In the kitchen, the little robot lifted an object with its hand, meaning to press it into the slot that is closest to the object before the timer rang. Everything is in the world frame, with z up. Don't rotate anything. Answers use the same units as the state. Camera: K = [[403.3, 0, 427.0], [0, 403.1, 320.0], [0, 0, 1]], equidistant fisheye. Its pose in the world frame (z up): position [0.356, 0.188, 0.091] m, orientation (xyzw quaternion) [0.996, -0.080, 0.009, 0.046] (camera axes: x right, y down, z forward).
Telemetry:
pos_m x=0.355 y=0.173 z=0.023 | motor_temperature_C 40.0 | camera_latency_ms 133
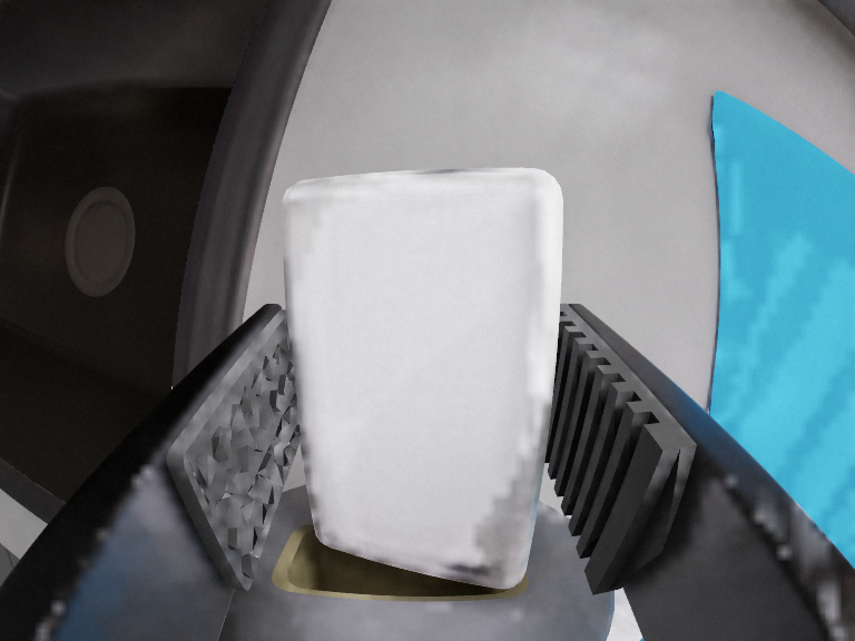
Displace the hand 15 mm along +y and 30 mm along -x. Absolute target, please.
x=0.325 y=0.188 z=0.023
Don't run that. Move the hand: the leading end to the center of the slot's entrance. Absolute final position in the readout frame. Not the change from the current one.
x=0.350 y=0.170 z=0.023
